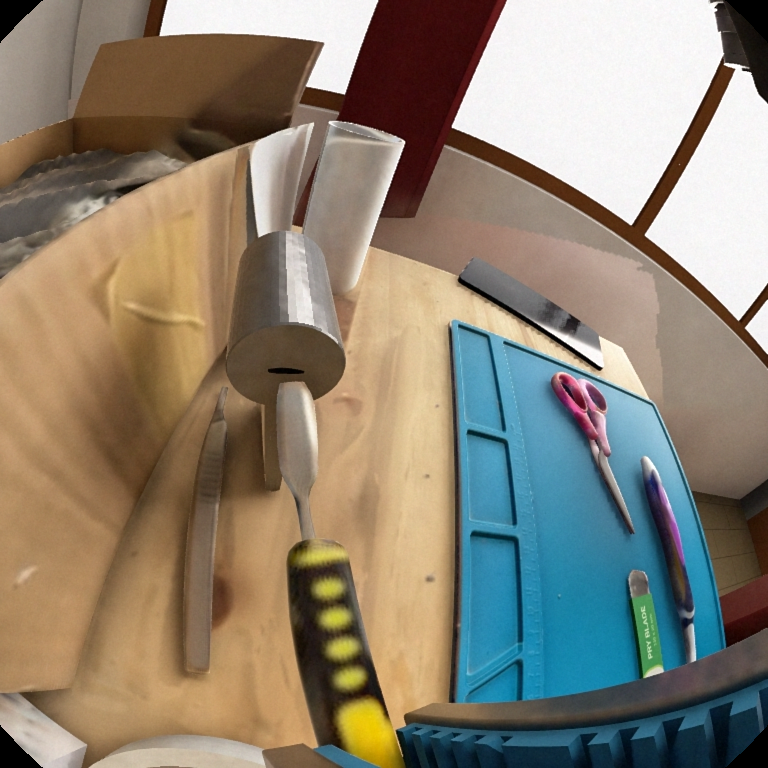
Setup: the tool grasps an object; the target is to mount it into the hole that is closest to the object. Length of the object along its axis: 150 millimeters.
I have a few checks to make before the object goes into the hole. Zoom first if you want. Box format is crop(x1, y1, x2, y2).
crop(150, 280, 380, 510)
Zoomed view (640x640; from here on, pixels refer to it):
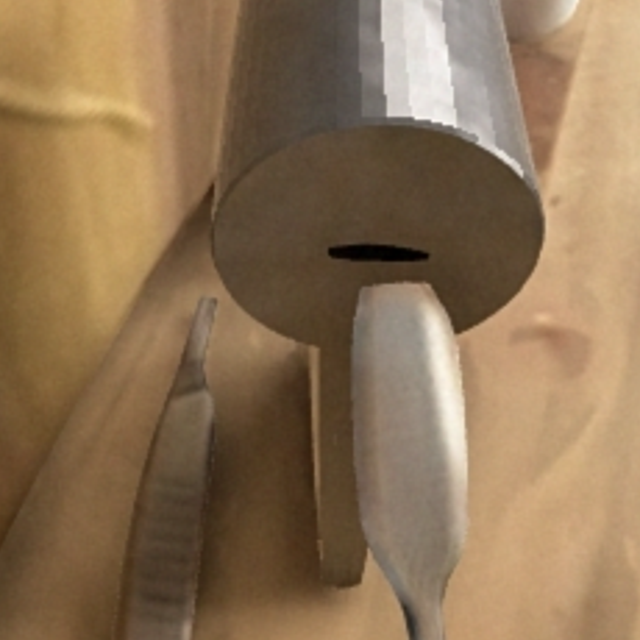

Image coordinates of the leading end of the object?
(397,284)

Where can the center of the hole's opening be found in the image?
(379,252)

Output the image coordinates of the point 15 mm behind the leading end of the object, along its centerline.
(415,445)

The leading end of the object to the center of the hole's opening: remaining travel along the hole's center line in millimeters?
8.0 mm

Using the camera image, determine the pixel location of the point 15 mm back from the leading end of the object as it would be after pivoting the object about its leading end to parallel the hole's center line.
(413,451)

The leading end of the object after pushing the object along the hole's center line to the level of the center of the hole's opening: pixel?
(391,211)

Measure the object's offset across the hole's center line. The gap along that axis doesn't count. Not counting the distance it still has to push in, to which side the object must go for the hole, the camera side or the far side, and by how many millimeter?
To the far side, 4.9 mm.

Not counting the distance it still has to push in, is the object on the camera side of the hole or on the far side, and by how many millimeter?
On the camera side, 4.9 mm.

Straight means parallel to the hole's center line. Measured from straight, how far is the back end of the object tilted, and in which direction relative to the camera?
3°, toward the camera

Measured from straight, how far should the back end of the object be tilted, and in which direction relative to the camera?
3°, away from the camera

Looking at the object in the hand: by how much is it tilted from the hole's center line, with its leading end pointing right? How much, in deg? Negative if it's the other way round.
-1
